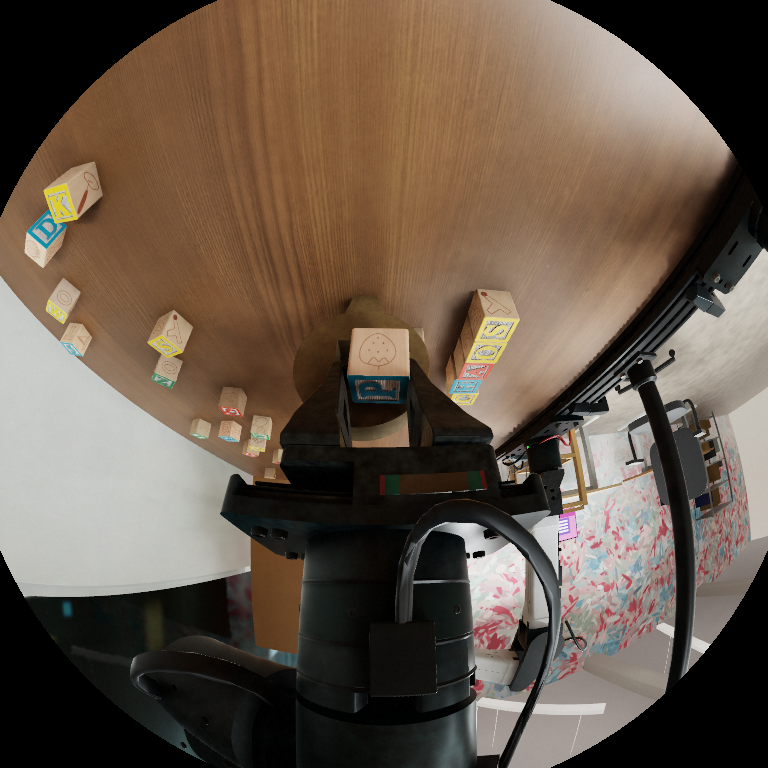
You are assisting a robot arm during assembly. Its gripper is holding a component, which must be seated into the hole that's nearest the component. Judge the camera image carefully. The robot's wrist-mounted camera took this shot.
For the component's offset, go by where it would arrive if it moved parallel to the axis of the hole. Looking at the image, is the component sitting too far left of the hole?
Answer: No

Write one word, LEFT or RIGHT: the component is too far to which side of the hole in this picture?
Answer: RIGHT

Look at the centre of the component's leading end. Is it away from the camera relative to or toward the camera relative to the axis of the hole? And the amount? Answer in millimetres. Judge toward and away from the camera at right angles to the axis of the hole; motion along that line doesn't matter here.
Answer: toward, 19.8 mm
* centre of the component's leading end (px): (380, 380)
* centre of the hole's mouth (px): (360, 361)
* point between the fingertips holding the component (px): (379, 365)
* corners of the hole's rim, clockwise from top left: (337, 340), (387, 340), (386, 384), (331, 384)
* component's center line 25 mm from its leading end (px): (379, 355)
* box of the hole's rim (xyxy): [331, 340, 387, 384]
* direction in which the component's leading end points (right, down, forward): [0.01, 0.50, 0.87]
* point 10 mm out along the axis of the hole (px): (359, 352)
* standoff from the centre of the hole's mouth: 7.5 mm
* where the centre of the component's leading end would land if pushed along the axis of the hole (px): (380, 386)
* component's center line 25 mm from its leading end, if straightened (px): (379, 356)
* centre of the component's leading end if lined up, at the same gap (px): (359, 354)
